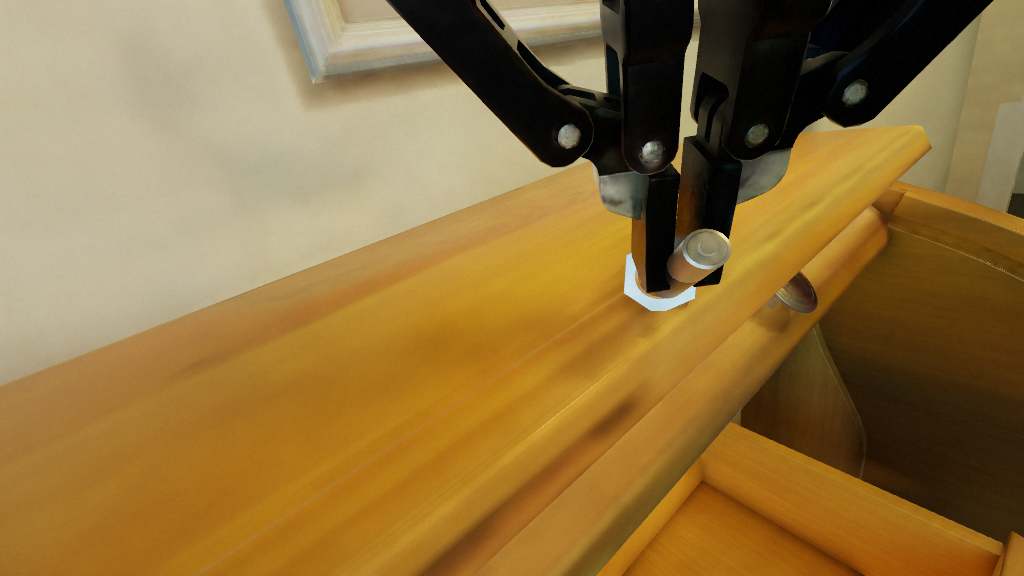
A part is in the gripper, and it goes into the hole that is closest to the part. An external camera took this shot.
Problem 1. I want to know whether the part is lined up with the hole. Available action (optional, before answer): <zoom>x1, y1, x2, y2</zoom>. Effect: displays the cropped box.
<zoom>610, 250, 730, 370</zoom>
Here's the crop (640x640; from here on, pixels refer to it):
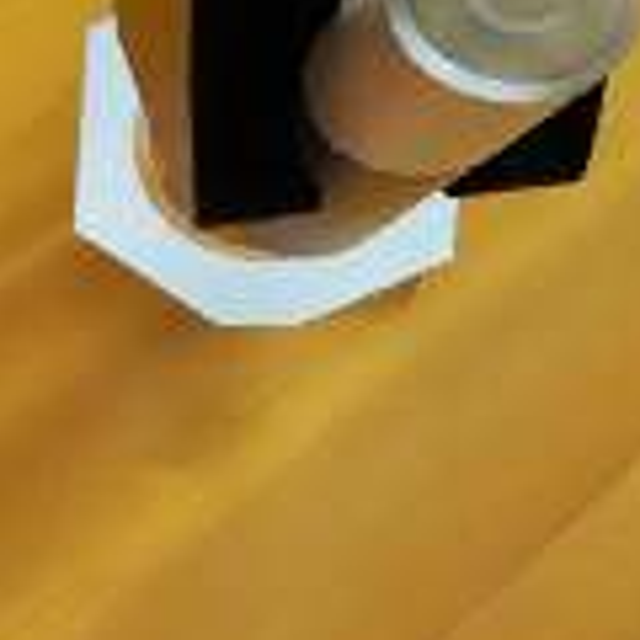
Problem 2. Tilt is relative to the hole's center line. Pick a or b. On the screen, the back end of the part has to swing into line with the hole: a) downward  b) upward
a
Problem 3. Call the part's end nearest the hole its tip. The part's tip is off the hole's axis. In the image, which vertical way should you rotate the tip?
Up
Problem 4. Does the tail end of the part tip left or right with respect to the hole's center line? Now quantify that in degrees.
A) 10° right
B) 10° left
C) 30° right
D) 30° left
A
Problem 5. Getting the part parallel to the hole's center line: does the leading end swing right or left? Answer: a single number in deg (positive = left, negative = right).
-10
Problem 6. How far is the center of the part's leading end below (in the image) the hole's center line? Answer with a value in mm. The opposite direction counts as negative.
2
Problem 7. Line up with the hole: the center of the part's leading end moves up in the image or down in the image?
Up
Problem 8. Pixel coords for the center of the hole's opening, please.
(266, 141)
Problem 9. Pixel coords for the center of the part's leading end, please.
(302, 183)
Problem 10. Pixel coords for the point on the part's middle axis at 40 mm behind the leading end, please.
(498, 7)
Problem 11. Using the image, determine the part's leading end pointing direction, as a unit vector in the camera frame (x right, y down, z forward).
[0.15, 0.19, 0.97]
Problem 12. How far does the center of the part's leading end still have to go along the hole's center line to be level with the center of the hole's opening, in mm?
Can't tell exactly when looking along the axis: roughly 0 to 8 mm. A look from the side would help.
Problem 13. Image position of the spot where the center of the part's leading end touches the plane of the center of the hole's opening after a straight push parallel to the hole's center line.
(301, 179)
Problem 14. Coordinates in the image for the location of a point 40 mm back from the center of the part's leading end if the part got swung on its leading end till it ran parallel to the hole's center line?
(325, 237)
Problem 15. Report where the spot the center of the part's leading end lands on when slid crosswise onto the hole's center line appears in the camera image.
(267, 143)
